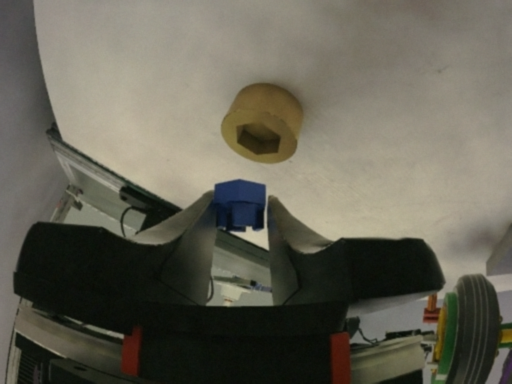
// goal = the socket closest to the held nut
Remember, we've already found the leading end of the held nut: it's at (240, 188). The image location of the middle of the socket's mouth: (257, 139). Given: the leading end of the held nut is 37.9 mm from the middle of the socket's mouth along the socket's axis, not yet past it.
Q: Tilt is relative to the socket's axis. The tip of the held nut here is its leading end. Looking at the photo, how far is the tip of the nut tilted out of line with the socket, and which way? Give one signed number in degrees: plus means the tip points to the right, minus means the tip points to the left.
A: -17°

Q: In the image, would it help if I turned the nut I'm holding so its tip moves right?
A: Yes

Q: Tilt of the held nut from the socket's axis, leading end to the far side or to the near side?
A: Near side

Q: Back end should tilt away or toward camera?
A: toward

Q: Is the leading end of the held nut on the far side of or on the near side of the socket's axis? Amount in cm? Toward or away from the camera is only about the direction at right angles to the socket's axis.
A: Far side, 0.22 cm

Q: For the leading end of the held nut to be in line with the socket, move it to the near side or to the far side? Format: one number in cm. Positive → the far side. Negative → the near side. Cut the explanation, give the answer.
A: -0.22
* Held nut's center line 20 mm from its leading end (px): (239, 222)
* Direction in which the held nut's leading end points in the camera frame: [0.01, -0.95, 0.31]
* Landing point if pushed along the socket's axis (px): (257, 141)
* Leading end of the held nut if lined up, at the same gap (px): (240, 186)
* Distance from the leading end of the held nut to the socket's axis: 0.23 cm
